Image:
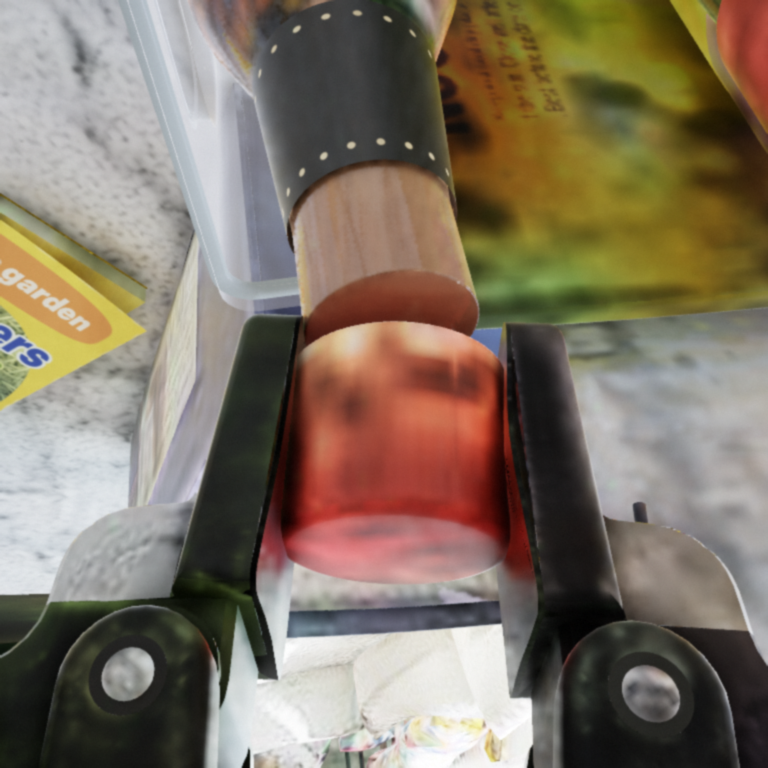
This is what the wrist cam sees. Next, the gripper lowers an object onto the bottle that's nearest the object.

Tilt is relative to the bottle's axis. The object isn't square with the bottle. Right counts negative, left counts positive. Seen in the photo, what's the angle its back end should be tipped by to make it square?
-10°

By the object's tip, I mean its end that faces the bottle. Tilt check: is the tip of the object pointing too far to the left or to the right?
right

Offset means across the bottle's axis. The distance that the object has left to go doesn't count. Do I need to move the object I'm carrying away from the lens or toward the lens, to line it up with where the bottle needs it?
I need to move it toward the lens.

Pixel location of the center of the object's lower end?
[397, 383]

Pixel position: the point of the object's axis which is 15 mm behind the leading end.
[394, 501]

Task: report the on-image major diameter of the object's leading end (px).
215

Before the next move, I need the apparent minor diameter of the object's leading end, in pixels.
112

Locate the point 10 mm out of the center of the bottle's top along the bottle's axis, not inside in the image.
[406, 400]

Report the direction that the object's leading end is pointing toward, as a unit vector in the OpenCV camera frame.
[0.03, -0.86, 0.51]

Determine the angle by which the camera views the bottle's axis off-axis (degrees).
54

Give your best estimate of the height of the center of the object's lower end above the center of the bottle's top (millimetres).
5.6

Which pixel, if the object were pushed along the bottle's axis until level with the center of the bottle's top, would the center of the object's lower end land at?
[390, 345]

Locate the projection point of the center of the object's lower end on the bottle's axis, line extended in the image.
[400, 368]

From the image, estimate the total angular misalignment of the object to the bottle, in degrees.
10
